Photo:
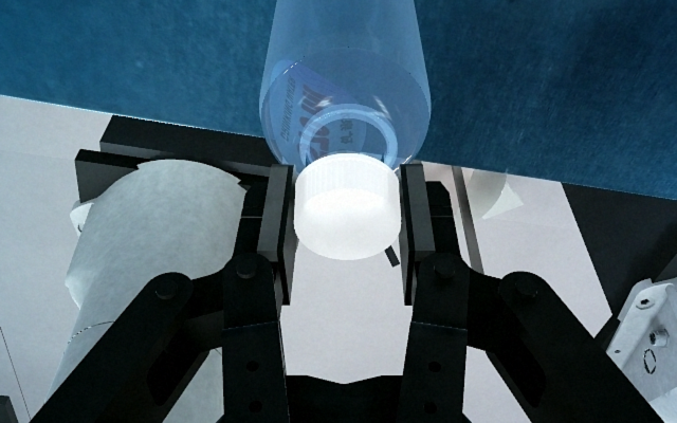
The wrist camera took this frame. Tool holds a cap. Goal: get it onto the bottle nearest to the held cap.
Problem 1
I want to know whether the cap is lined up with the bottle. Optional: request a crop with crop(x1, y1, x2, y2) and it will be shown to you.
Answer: crop(280, 70, 460, 250)
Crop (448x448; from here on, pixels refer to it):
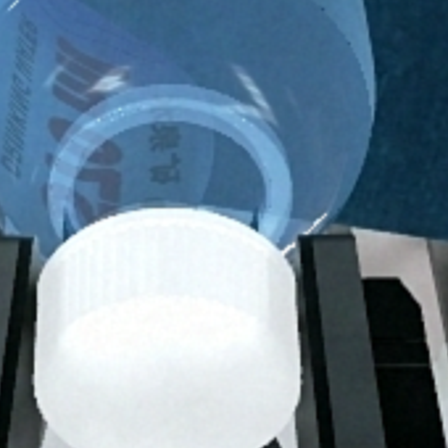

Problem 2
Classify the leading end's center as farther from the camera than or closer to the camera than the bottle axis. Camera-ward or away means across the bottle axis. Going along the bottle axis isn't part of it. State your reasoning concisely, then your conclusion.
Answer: Leading end at (167, 303), bottle at (170, 202)
Gap along the axis ≈ 17.4 mm
Pushed straight on, it lands at (167, 215)
Its miss has a component of 12.4 px farther from the camera
Scale that way ≈ 6.14 px/mm
Offset = 12.4 / 6.14 = 2.0 mm
Answer: farther

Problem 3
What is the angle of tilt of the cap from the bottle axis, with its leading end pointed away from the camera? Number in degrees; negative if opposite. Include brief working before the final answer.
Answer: If it were straight, the cap would be seen about 41° from end-on
It's seen about 46° from end-on
Its back end leans 46 - 41 = 5° farther from the camera, so its leading end points closer to the camera
Answer: -5
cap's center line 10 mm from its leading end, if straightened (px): (167, 359)
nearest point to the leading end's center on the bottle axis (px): (170, 290)
